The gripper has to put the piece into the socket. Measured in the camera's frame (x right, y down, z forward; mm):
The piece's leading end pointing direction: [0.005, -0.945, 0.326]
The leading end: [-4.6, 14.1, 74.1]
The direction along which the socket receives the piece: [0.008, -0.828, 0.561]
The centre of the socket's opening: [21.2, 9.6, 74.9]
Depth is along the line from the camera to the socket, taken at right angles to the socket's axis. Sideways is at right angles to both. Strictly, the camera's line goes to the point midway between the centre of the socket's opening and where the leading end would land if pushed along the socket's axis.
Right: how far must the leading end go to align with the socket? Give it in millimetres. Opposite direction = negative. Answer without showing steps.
+25.8
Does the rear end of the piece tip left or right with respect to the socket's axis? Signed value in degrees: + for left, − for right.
+2
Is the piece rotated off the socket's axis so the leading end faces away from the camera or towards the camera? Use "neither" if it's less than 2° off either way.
towards
